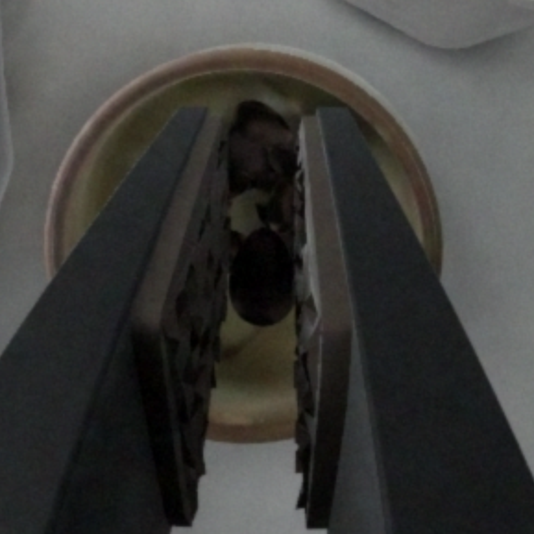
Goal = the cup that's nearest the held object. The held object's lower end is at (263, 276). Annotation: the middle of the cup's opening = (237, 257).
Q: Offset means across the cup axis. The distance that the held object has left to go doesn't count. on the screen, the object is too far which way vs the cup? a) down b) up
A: a

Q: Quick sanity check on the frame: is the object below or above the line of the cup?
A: Below

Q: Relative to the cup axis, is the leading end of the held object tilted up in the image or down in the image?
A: down

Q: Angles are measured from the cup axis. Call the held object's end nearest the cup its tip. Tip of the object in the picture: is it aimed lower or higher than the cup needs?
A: lower

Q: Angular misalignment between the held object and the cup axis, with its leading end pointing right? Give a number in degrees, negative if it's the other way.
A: -5

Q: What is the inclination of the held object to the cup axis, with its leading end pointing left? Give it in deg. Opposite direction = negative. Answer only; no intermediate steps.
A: 5

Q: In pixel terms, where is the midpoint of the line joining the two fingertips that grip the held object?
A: (262, 197)

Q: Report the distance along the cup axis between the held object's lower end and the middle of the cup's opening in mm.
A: Unclear when looking along the axis: probably 0 to 7 mm. A look from the side would settle it.

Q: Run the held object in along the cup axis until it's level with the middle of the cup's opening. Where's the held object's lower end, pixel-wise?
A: (264, 272)

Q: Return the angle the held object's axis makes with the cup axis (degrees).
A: 11
